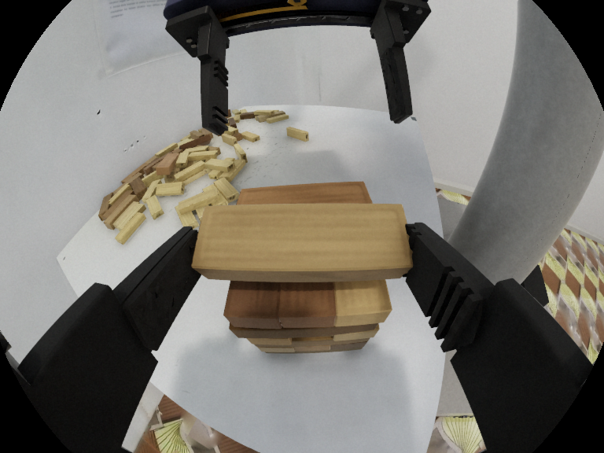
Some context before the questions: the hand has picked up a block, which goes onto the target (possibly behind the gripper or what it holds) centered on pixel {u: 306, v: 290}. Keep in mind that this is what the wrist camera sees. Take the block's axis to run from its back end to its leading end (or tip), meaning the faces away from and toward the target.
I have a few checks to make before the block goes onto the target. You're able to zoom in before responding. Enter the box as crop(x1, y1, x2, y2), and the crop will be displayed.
crop(210, 120, 540, 450)
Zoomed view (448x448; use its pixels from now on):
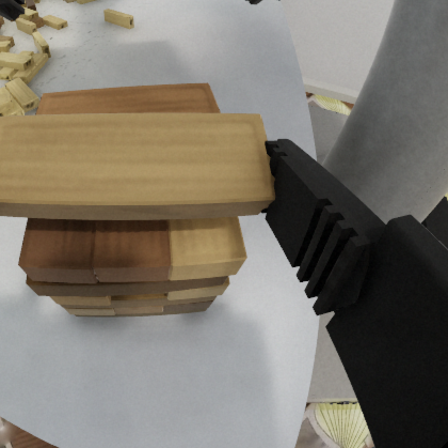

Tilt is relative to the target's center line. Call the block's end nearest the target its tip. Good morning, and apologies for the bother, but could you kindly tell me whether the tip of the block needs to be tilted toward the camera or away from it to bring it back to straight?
Toward

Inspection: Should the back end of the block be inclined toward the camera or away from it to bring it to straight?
The back end should be inclined 16.9° away from the camera.

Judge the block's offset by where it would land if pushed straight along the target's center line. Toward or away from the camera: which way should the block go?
Toward the camera

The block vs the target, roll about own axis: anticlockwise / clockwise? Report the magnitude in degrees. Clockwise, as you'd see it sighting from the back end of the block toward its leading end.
1.3 deg clockwise
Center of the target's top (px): (131, 230)
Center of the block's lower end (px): (126, 178)
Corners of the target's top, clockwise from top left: (95, 200), (166, 197), (172, 264), (90, 267)
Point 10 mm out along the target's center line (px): (129, 212)
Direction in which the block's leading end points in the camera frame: [0.03, 0.48, 0.88]
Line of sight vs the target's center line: 29.2 deg

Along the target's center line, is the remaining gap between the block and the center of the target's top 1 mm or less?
No
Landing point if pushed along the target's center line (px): (130, 217)
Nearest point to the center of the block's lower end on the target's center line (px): (126, 192)
